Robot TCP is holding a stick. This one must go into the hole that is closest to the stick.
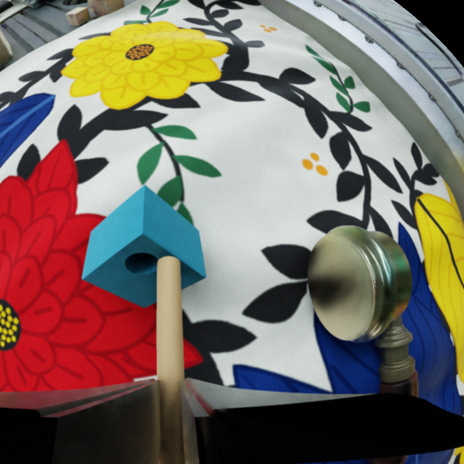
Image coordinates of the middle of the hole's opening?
x=142, y=264

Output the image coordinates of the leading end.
x=168, y=261

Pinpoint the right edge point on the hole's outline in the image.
x=159, y=263

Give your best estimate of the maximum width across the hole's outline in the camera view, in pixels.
35 px

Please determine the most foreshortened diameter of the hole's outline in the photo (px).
22 px

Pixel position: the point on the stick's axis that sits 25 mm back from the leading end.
x=169, y=333

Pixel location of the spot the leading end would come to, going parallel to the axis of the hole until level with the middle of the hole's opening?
x=168, y=257

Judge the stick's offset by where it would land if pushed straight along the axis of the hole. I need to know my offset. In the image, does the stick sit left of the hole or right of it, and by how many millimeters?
Right of it, 9 mm

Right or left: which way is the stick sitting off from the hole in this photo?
right

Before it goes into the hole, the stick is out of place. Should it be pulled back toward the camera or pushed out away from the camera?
Pushed out

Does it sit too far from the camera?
No.

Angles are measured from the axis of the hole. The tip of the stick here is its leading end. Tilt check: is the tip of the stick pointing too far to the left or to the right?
right

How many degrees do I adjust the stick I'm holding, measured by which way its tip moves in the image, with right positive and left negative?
-2°

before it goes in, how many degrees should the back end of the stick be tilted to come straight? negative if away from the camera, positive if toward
+6°

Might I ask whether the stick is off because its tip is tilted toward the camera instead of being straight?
Yes
